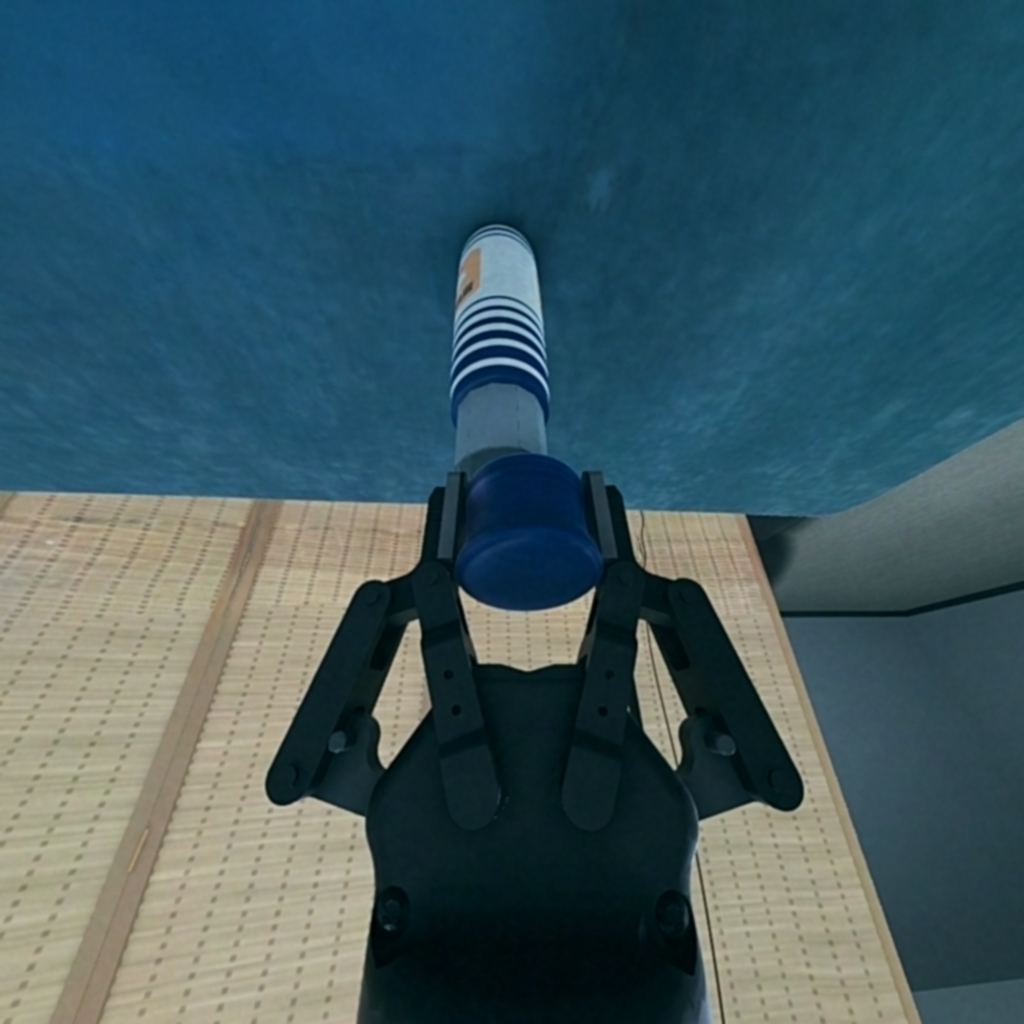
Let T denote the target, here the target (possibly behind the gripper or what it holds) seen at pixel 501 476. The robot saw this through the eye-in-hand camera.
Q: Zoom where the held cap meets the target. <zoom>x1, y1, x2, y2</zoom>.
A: <zoom>390, 370, 650, 630</zoom>
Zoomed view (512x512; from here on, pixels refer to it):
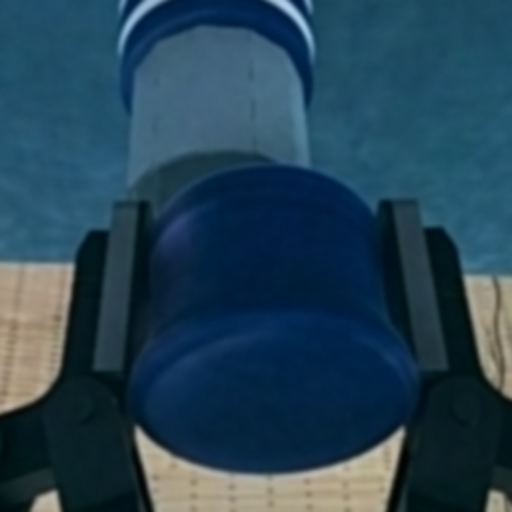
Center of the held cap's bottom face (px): (264, 252)
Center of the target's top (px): (219, 209)
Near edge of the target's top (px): (214, 148)
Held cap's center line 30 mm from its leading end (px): (272, 376)
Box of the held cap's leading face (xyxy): [149, 163, 379, 322]
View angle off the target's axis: 54°
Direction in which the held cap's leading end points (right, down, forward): [-0.02, -0.75, 0.66]
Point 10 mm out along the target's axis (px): (219, 248)
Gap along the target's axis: 13 mm
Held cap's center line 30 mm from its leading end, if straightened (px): (271, 391)
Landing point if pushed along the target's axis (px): (261, 200)
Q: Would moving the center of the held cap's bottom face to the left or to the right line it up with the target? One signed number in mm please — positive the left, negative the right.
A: 9
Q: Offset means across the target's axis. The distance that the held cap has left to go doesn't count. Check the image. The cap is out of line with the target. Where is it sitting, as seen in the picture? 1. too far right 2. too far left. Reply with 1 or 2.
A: 1
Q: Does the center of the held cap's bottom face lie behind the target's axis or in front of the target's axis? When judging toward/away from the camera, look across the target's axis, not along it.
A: In front
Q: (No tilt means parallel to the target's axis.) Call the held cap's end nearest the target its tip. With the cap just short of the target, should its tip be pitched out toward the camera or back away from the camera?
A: Out toward the camera
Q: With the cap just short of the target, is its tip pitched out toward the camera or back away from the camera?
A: Back away from the camera
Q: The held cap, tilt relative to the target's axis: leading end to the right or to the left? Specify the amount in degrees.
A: 0°
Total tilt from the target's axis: 11°
